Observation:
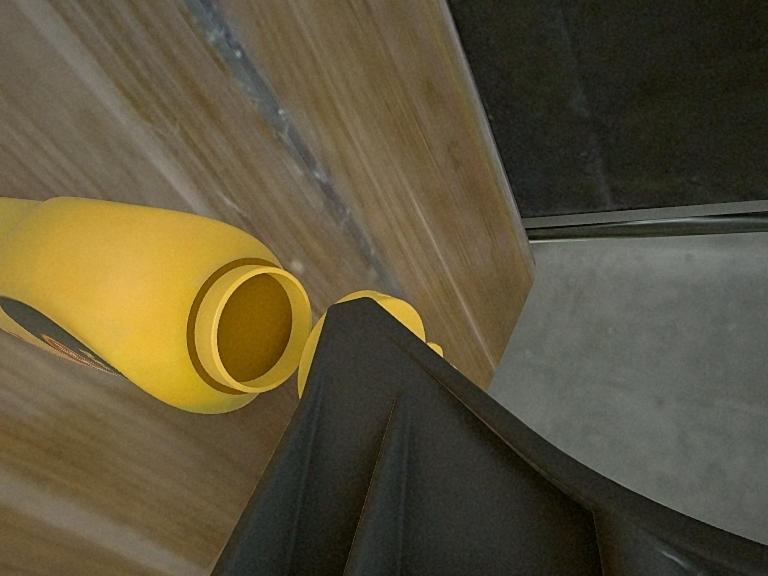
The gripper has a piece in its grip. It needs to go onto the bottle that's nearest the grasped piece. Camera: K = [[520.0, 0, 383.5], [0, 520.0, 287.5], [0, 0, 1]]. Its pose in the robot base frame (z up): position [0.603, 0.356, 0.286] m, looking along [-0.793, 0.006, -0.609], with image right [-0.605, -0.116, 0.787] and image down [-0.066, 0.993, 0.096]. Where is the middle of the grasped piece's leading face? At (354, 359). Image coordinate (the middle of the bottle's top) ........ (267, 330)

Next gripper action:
Tilt the piece's rear end 8.8° up in the image, pivoting on its leading end. Move the piece 2.5 mm up in the image and 16.1 mm towards the camera. Then guide it straight on.

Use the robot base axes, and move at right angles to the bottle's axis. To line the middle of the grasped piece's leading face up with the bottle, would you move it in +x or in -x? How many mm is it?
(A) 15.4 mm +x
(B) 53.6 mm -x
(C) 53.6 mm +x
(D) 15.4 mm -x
A

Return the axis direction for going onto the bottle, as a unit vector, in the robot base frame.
[0.00, 0.00, -1.00]

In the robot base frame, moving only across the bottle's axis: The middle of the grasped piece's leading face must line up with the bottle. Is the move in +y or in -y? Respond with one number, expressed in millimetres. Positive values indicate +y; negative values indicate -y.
-5.3

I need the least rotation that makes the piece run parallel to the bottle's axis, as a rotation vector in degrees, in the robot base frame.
[8, -3, 0]

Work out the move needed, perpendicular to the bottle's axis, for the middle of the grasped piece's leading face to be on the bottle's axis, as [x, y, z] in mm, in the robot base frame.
[15.4, -5.3, 0.0]
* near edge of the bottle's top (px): (213, 317)
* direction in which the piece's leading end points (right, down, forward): [-0.73, -0.24, 0.64]
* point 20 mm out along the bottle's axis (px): (317, 341)
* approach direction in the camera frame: [-0.79, -0.10, 0.61]
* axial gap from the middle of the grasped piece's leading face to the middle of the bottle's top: 20.2 mm
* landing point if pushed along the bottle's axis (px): (304, 347)
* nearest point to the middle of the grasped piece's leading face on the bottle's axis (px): (317, 341)
